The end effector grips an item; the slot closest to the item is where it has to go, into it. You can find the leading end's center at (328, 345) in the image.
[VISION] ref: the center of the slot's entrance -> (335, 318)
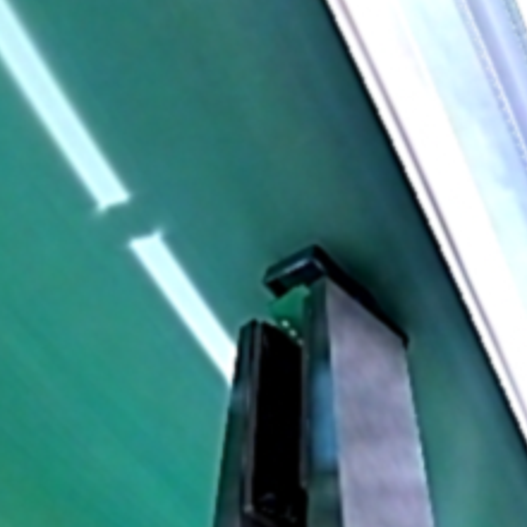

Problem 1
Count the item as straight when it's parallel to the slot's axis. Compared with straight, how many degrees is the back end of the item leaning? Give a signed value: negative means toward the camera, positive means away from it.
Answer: -16°
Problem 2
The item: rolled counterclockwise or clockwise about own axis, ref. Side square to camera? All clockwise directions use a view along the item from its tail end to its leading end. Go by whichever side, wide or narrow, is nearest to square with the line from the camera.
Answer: clockwise
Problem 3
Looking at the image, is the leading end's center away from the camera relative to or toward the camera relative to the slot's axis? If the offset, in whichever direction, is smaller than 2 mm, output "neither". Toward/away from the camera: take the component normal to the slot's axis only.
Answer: neither
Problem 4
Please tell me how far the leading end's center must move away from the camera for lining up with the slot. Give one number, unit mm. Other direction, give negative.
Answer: 0.3
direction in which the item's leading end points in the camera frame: [0.17, -0.38, 0.91]
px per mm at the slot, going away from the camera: 3.1
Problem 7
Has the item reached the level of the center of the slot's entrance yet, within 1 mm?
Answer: no
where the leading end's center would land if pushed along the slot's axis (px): (336, 317)
